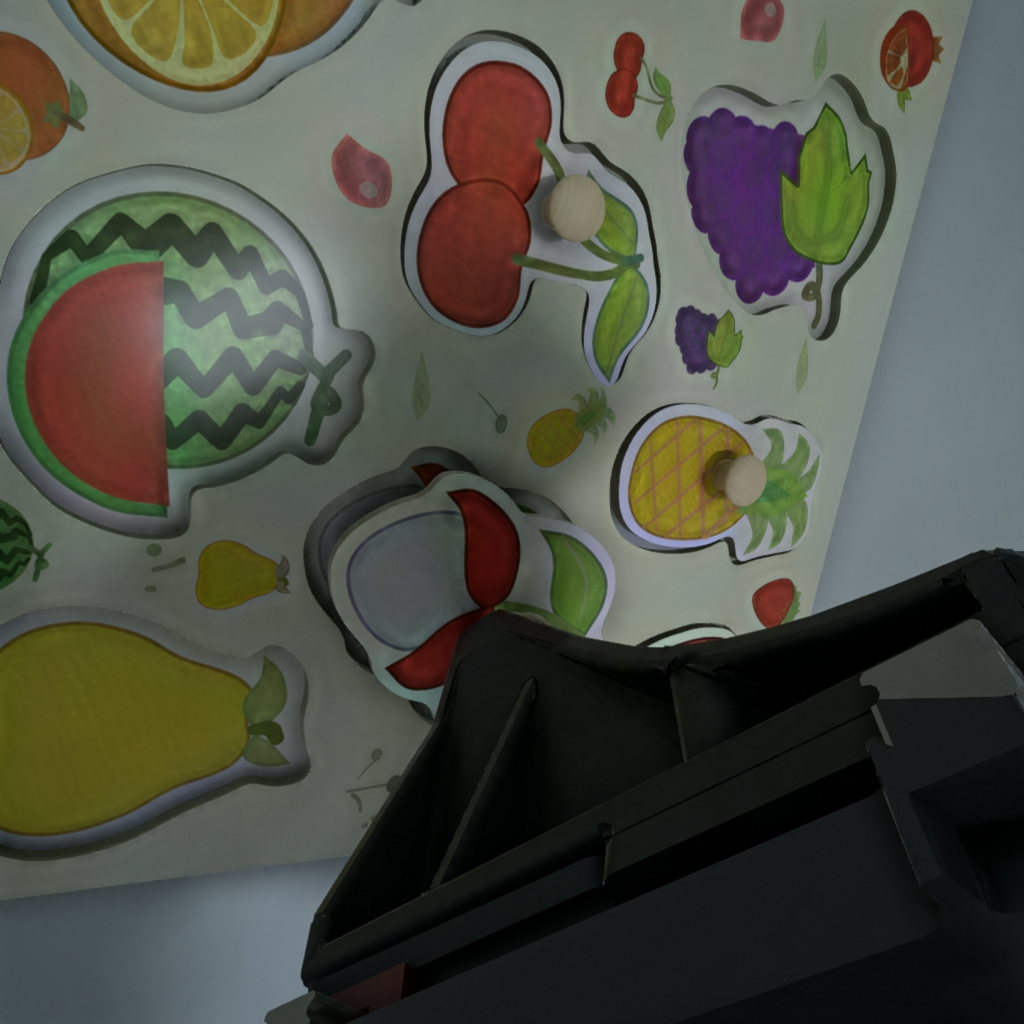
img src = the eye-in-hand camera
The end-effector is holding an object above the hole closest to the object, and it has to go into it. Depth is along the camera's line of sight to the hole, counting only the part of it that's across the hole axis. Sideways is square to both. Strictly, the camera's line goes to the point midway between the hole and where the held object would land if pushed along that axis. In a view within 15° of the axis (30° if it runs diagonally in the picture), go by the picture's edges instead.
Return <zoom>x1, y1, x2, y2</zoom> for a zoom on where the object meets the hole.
<zoom>180, 340, 720, 880</zoom>
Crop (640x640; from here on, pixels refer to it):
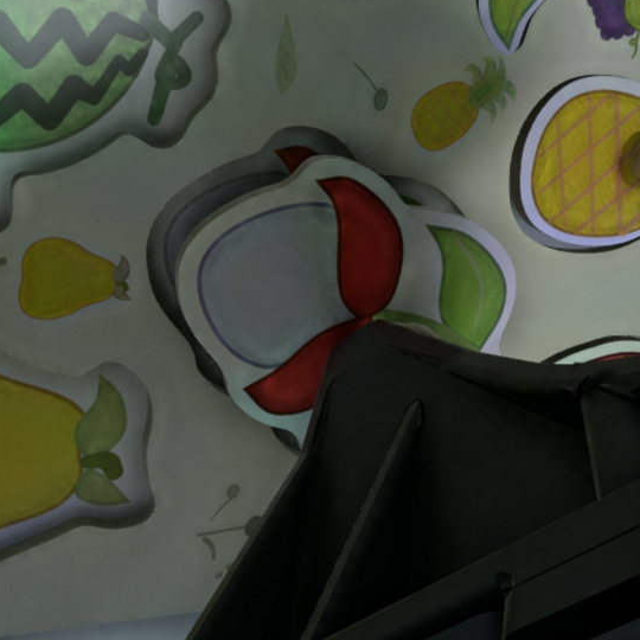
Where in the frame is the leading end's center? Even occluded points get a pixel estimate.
(370, 321)
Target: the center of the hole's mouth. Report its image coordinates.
(338, 292)
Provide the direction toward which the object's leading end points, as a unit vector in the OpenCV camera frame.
[-0.35, -0.23, 0.91]
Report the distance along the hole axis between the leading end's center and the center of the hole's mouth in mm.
6.4 mm
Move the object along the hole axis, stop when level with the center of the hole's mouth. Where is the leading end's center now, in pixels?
(355, 309)
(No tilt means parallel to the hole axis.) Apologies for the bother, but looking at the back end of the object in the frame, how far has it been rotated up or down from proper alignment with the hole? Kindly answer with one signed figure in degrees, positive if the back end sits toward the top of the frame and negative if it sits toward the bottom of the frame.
-4°
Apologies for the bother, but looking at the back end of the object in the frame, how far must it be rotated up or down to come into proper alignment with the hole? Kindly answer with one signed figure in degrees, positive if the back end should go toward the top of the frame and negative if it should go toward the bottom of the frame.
+4°
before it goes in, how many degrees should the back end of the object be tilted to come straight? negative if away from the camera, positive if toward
-6°
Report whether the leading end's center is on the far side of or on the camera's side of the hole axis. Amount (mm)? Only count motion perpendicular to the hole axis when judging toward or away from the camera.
5.5 mm to the far side
